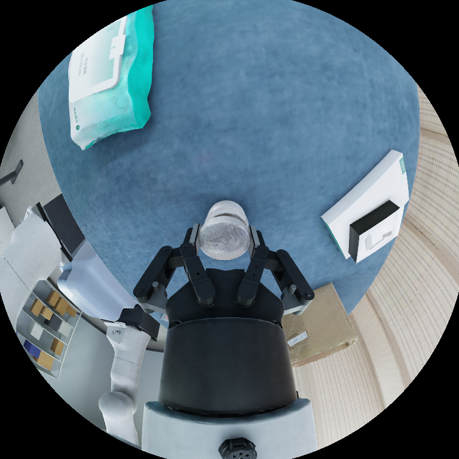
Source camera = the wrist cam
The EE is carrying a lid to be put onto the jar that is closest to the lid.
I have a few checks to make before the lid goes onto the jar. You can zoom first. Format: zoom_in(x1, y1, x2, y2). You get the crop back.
zoom_in(170, 170, 270, 270)
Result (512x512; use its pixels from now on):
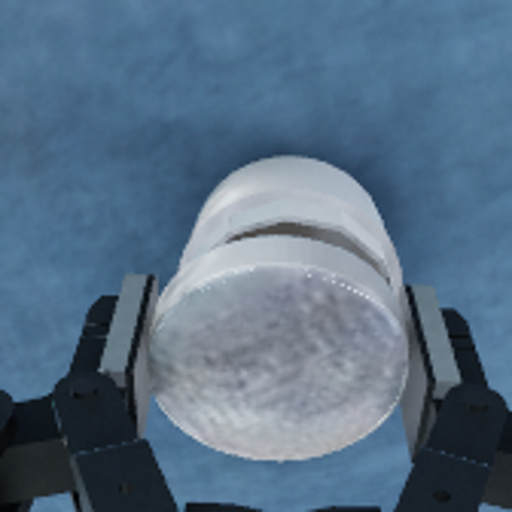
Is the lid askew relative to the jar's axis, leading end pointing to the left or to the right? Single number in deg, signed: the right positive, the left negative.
0
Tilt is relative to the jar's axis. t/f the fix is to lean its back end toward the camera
true
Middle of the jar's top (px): [289, 310]
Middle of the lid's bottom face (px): [278, 339]
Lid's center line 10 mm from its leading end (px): [278, 370]
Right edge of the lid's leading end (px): [404, 338]
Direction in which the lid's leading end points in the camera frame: [-0.02, -0.62, 0.78]
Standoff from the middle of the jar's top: 11.9 mm
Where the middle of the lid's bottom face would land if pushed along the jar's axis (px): [278, 309]
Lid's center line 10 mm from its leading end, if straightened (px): [278, 367]
